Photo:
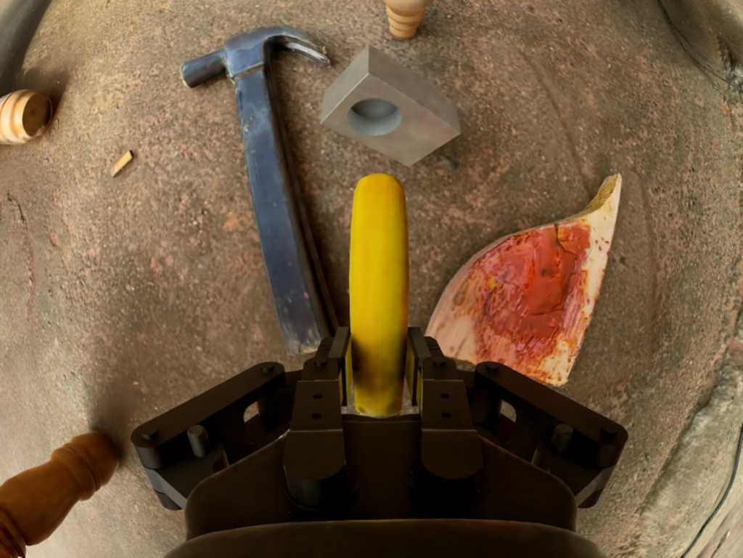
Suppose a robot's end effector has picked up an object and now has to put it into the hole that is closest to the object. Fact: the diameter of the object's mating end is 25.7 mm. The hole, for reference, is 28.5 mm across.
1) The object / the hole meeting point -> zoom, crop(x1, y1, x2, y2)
crop(150, 10, 530, 390)
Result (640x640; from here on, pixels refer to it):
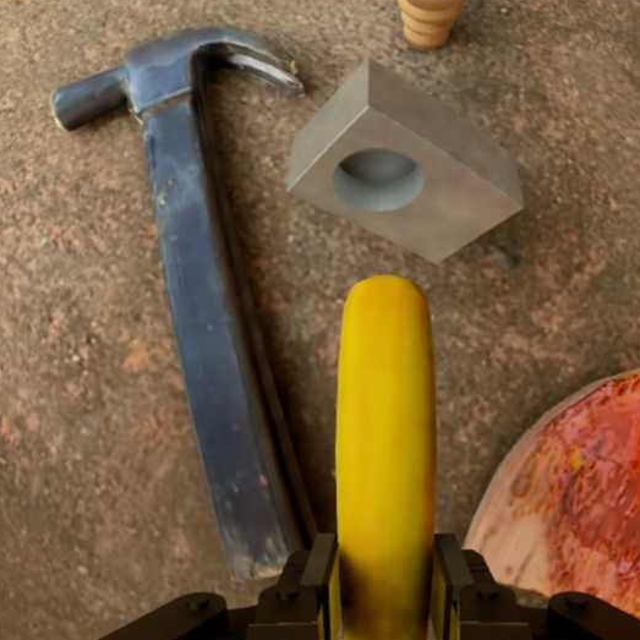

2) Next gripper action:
Tilt the object's rear end 10 degrees toward the viewer, pivoting on its leading end. Move the object 2.4 mm to the left and 11.0 mm toward the viewer. Then slide it straight in.

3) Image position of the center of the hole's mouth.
(378, 181)

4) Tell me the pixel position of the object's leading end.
(386, 283)

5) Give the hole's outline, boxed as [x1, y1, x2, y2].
[332, 147, 424, 211]

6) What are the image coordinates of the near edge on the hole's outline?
(377, 147)

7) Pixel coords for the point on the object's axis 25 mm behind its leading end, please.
(386, 363)

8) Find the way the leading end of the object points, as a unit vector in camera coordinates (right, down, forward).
[0.01, -0.99, 0.14]

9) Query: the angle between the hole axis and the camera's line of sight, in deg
44

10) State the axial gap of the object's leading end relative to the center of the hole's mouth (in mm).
32.6

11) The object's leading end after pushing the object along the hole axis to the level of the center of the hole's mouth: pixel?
(386, 204)
